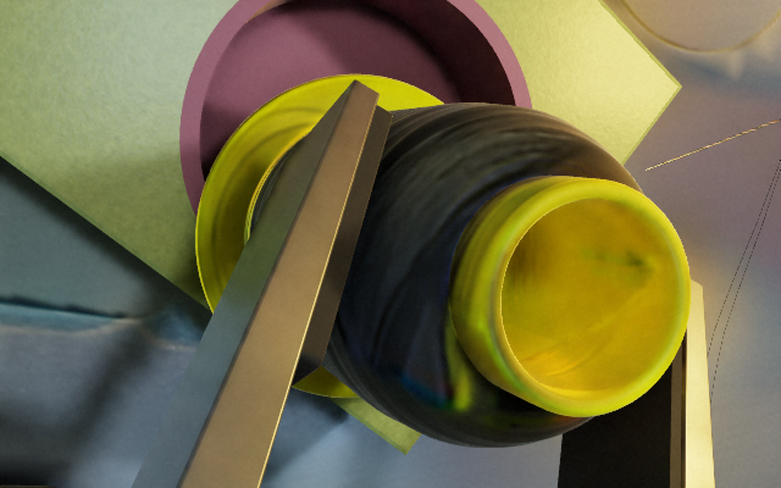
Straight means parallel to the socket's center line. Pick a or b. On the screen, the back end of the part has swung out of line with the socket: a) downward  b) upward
b
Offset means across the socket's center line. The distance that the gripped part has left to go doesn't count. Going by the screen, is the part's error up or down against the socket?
The error is down on the screen.
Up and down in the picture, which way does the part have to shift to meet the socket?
Up
